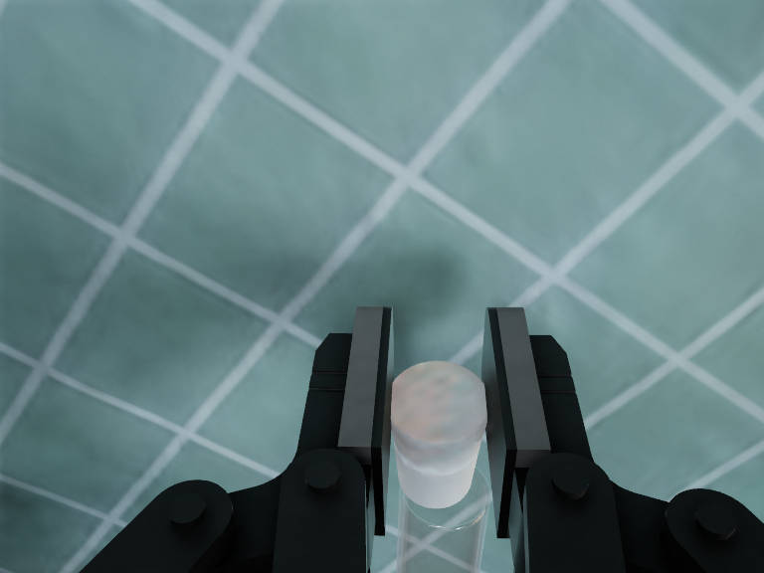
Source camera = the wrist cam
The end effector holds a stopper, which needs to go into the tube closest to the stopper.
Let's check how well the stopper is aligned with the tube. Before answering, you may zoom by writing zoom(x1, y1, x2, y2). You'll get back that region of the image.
zoom(340, 330, 560, 550)
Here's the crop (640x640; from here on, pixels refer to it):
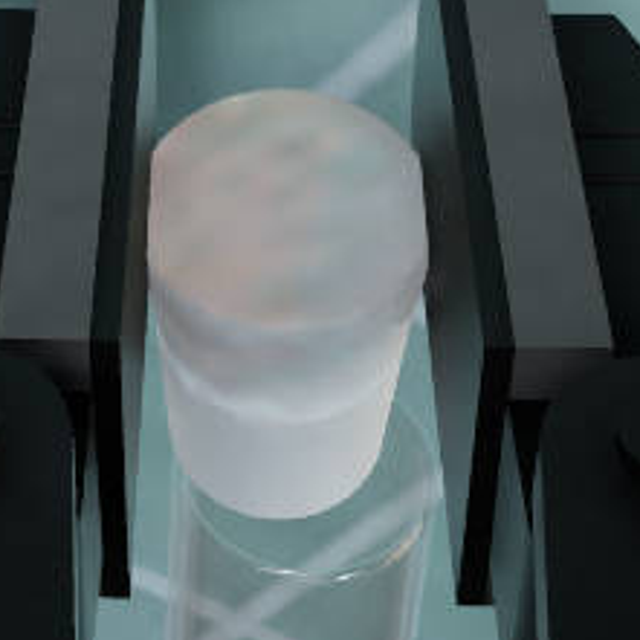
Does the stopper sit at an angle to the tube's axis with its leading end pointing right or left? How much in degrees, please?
right, 1°
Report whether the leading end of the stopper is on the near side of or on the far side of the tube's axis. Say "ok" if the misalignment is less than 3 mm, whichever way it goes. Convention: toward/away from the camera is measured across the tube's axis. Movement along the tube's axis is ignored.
ok
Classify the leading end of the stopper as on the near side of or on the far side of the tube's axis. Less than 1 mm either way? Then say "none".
far side
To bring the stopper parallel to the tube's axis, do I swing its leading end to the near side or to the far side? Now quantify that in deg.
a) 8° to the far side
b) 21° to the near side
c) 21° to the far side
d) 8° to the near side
d
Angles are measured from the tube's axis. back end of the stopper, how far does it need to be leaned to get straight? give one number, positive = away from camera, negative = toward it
+8°
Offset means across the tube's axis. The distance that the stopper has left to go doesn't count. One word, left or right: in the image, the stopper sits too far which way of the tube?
left
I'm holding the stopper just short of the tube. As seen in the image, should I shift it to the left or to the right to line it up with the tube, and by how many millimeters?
To the right, 2 mm
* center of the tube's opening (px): [305, 465]
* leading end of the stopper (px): [275, 426]
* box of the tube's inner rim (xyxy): [183, 370, 426, 569]
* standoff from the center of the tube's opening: 2 mm
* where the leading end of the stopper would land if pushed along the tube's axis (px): [274, 444]
